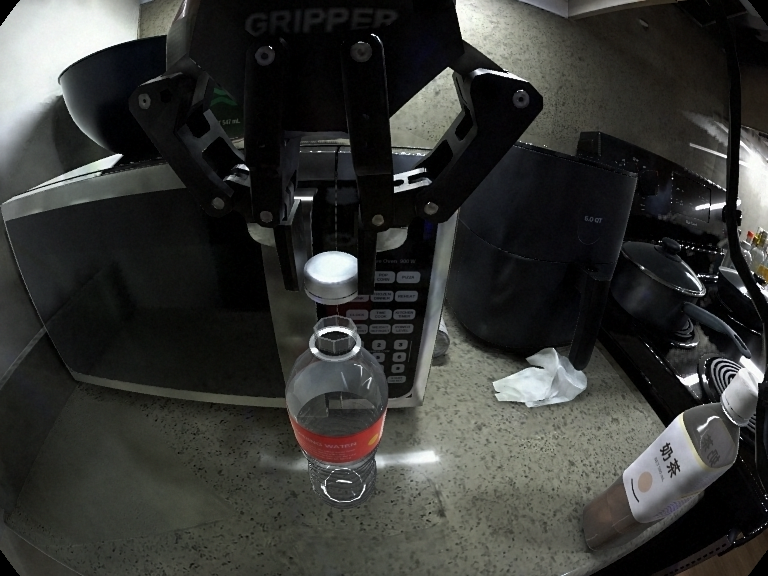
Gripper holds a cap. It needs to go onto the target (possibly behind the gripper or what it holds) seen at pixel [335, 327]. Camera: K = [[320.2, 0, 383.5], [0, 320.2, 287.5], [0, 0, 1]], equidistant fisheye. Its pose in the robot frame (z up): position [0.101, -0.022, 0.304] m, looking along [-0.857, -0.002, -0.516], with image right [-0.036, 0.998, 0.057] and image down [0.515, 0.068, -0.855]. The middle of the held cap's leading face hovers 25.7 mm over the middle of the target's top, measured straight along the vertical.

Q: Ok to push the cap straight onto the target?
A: No. Tilt the cap's upper end 8 degrees away from the viewer, pivoting on its leading end. Then slide it straight on.
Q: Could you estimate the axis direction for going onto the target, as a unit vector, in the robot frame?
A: [0.00, 0.00, -1.00]
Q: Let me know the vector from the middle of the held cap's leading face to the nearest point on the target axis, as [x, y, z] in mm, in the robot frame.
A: [-0.2, 0.1, 0.0]
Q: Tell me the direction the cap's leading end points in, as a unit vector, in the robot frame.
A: [-0.14, 0.00, -0.99]
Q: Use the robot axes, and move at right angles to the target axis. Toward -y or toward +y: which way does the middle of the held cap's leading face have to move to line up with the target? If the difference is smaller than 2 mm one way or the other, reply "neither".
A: neither
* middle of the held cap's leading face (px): (333, 285)
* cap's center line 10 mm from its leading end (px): (332, 269)
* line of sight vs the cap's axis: 51 degrees
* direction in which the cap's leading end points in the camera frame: [-0.05, 0.77, 0.63]
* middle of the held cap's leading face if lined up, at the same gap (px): (333, 285)
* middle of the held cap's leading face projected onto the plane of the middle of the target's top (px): (334, 327)
